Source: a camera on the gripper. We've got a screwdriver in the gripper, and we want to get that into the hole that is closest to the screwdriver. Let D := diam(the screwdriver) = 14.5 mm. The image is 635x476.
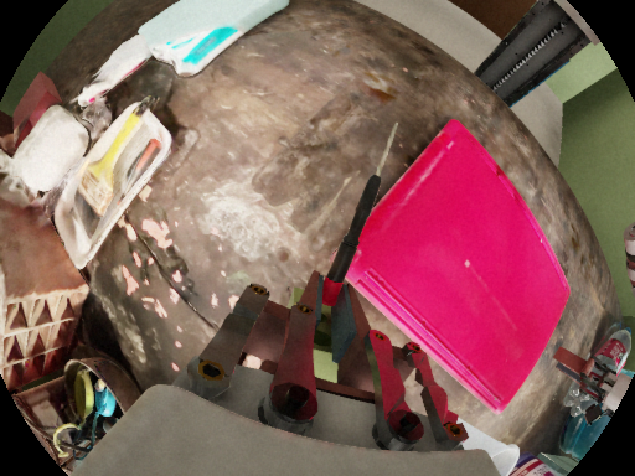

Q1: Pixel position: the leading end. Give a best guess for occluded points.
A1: (325, 300)

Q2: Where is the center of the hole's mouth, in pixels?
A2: (316, 315)

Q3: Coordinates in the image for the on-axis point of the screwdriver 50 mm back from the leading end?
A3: (356, 228)

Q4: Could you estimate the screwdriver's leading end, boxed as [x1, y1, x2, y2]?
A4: [314, 295, 335, 306]

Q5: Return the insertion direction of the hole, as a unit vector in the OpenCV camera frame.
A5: [-0.35, 0.93, 0.13]

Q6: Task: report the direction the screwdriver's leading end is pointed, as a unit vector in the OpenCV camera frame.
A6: [-0.37, 0.92, 0.12]

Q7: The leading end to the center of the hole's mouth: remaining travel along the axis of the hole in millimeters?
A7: 11 mm

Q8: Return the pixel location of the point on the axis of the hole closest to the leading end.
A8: (322, 301)

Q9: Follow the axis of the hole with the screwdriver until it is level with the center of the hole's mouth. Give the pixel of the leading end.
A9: (319, 314)

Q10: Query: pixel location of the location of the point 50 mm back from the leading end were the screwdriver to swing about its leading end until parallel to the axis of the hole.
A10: (354, 227)

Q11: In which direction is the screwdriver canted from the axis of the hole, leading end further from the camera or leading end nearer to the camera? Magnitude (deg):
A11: nearer, 0.7°

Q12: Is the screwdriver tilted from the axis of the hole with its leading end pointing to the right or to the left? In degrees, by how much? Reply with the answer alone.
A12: left, 1.2°

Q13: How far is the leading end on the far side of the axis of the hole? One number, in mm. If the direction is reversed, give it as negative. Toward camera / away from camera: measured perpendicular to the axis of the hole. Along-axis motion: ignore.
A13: +3

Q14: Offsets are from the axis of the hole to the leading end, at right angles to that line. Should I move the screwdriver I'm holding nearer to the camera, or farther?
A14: I should move it nearer.

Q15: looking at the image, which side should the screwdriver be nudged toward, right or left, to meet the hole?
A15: left
